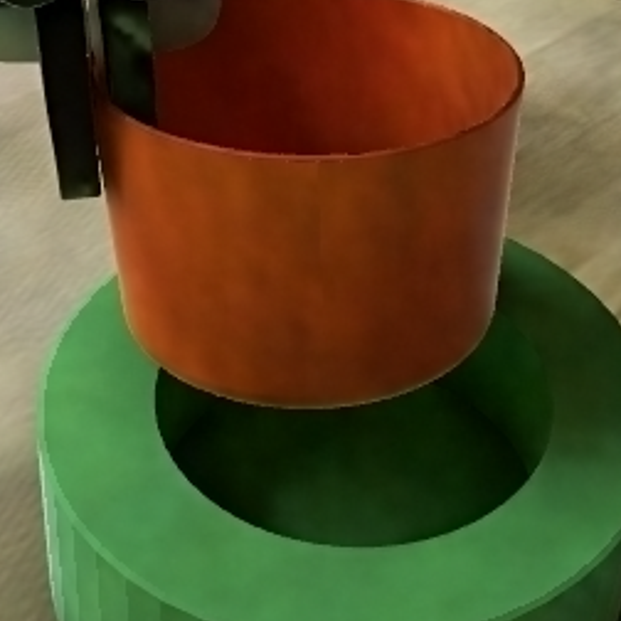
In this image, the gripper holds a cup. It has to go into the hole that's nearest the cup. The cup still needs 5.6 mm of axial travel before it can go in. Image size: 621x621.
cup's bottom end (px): (312, 317)
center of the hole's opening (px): (358, 393)
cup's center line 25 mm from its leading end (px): (312, 196)
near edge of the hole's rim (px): (350, 547)
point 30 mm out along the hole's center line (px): (368, 268)
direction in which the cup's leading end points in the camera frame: [-0.08, 0.87, 0.49]
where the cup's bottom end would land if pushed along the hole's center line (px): (311, 339)
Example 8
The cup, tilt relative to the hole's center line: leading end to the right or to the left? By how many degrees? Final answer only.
3° right
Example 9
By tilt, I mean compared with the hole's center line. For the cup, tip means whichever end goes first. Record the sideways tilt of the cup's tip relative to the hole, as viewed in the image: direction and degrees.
Right, 3°
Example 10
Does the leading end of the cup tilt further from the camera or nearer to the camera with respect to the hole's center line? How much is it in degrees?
11° nearer
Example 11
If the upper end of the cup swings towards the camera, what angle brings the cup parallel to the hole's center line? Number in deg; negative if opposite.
11
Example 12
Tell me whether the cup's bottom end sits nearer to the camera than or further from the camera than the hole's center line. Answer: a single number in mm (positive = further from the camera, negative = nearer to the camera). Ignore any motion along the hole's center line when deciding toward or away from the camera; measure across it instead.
13.1
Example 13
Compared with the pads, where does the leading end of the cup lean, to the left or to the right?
left
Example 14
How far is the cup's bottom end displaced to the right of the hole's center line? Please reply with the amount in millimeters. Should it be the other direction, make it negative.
-9.1
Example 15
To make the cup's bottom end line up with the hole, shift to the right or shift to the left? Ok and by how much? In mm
9.1 mm right
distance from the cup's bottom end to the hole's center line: 16.0 mm
